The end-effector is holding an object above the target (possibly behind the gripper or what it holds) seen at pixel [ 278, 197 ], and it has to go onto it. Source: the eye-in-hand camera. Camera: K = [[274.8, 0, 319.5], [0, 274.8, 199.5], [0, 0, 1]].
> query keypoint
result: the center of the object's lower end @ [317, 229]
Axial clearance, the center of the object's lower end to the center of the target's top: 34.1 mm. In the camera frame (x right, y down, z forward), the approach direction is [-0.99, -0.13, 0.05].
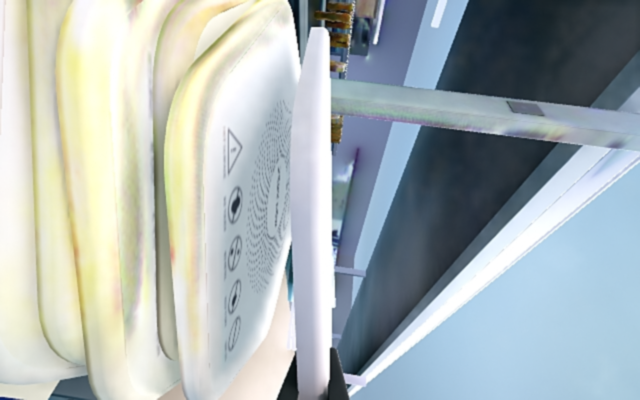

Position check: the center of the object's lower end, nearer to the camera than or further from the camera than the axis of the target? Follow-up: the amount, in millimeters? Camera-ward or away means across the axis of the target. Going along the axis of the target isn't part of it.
Can't tell exactly from this view: probably between 20.0 mm nearer and 5.0 mm nearer. A closer look or another angle would help.
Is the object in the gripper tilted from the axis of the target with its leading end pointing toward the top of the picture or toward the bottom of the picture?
down
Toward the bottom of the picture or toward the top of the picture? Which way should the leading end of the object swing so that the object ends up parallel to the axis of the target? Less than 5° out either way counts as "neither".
up
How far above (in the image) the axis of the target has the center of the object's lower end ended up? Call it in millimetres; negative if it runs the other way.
-20.0
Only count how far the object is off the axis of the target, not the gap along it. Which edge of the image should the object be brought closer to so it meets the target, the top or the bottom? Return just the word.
top
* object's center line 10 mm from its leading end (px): [330, 229]
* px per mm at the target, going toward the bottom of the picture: 1.3
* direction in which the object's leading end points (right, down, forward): [-1.00, 0.01, 0.05]
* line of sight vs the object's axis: 87°
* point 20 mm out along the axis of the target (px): [303, 200]
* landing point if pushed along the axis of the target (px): [272, 222]
